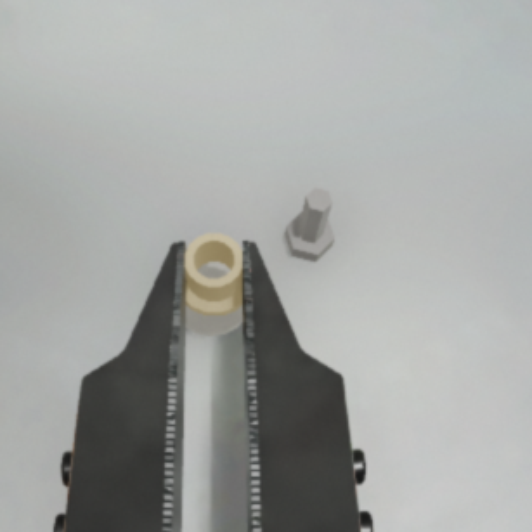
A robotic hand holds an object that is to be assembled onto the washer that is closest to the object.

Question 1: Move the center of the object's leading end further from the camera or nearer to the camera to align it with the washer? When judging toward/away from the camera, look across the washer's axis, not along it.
Further
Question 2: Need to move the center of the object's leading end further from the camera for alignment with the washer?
Yes
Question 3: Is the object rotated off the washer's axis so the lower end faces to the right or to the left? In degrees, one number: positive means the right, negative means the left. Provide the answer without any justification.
0
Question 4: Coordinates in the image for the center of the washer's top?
(211,294)
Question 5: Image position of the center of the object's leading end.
(214,279)
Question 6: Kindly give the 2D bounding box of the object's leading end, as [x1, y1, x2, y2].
[175, 244, 253, 316]
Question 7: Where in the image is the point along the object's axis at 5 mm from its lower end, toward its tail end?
(214,268)
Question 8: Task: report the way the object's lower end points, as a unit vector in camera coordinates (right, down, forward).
[-0.03, 0.53, 0.85]
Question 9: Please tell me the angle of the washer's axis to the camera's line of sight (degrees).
19 degrees
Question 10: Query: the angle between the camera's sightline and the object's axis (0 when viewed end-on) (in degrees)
22 degrees
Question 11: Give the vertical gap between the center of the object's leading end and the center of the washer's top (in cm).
1.4 cm
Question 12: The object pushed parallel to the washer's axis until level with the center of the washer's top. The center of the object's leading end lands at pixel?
(214,304)
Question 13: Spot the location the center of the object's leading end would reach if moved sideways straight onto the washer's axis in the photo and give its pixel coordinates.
(210,267)
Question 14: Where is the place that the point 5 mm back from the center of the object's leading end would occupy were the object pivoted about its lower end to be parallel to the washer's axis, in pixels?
(214,269)
